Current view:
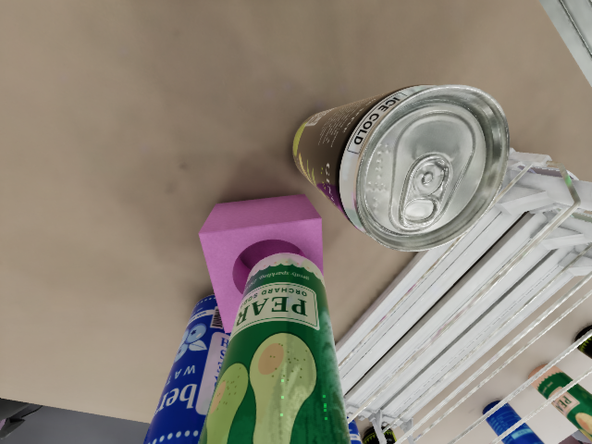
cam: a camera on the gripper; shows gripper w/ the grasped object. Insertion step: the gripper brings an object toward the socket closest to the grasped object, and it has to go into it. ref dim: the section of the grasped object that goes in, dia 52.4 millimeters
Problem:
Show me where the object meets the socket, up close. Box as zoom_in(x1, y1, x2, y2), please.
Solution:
zoom_in(100, 144, 400, 444)
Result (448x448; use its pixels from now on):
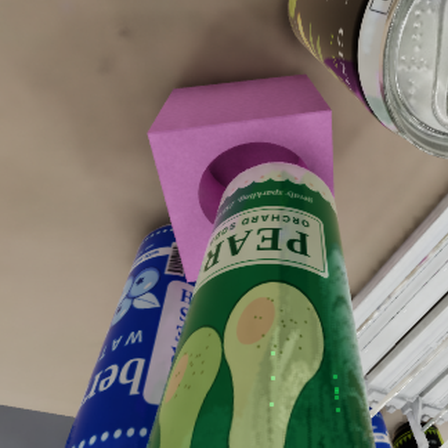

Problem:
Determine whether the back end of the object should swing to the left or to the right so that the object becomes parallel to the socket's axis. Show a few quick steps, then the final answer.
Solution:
Leading end at (278, 202)
50 mm back along its center line: (272, 301)
If it were straight, that would be at (294, 293)
The difference has a component of 22.9 px to the left
At about 3.0 px/mm, that's 22.9 / 3.0 = 7.6 mm
Its back end leans asin(7.6 / 50) = 9° that way, so its leading end points to the right
Answer: right

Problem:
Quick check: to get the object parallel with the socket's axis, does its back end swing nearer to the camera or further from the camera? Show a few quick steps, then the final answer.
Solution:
If it were straight, the object would be seen about 37° from end-on
It's seen about 40° from end-on
Its back end leans 40 - 37 = 3° further from the camera, so its leading end points nearer to the camera
Answer: nearer

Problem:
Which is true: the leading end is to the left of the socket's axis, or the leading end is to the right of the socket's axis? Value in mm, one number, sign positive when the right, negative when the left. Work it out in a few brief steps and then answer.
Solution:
Leading end at (278, 202), socket at (257, 193)
Gap along the axis ≈ 6.7 mm
Pushed straight in, it lands at (277, 194)
Its miss has a component of 19.7 px to the right
Scale that way ≈ 2.07 px/mm
Offset = 19.7 / 2.07 = 9.5 mm
Answer: 9.5

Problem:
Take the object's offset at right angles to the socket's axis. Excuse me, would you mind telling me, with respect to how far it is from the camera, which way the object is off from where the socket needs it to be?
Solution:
Too far from the camera

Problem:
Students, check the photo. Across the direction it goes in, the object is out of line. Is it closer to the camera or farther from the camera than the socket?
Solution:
Farther
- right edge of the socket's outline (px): (312, 184)
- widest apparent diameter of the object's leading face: 100 px
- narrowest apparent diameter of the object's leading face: 79 px
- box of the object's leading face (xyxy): [228, 160, 328, 240]
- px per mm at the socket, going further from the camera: 1.7
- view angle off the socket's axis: 35 degrees
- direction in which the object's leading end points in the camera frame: [0.00, -0.43, 0.90]
